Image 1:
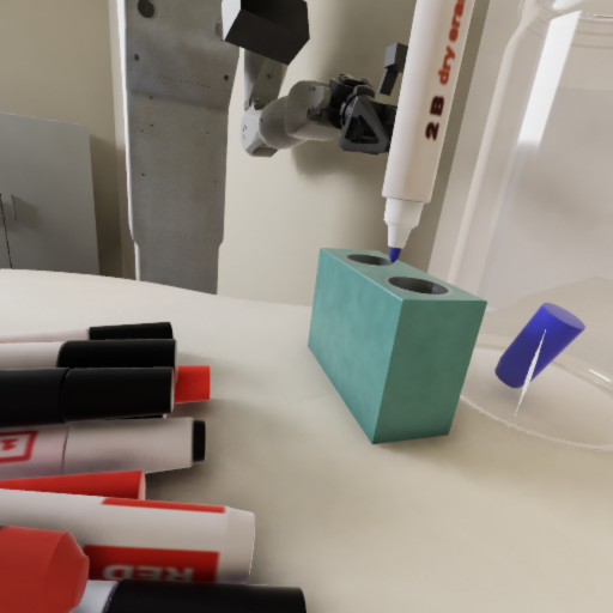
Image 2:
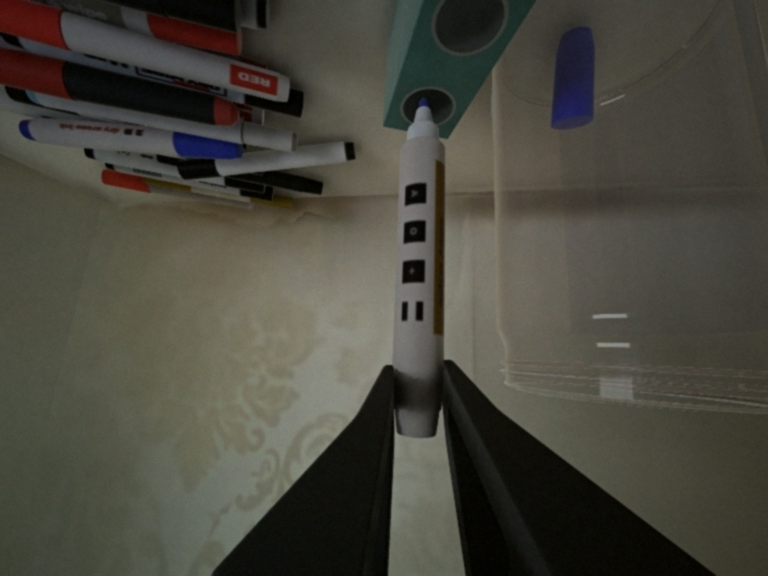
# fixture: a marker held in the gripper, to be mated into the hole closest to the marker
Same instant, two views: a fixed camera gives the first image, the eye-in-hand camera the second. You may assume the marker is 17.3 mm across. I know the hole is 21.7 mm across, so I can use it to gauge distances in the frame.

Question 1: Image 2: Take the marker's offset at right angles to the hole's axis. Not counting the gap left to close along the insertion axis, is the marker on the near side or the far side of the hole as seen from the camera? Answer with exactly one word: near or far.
near

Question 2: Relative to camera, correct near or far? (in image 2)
Far

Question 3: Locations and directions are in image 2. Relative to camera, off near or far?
Near

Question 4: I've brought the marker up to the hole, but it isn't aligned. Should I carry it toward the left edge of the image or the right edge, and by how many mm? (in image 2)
The right edge, 2 mm

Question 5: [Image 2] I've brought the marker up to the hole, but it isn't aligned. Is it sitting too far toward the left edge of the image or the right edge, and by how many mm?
The left edge, 2 mm
